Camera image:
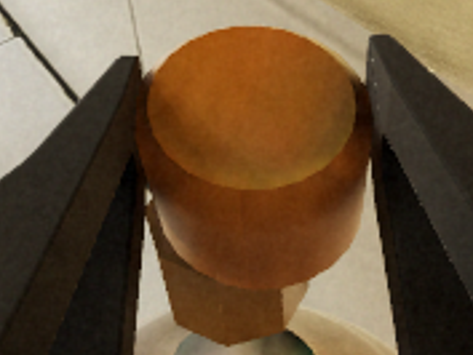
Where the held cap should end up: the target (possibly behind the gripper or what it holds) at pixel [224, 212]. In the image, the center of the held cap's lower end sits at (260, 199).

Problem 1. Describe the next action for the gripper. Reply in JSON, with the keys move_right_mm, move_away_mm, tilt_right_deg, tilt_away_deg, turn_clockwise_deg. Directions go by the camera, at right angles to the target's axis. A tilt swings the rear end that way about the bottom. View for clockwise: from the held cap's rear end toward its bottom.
{"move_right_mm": -6.2, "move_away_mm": 3.1, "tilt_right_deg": -2, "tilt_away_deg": 9, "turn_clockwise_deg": 0}
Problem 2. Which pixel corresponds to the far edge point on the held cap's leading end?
(250, 117)
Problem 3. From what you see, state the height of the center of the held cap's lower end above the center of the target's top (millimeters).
7.0 mm
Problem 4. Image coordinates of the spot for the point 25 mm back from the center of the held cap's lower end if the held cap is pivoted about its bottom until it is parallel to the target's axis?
(252, 96)
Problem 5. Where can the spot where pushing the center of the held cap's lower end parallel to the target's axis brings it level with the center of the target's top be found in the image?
(262, 223)
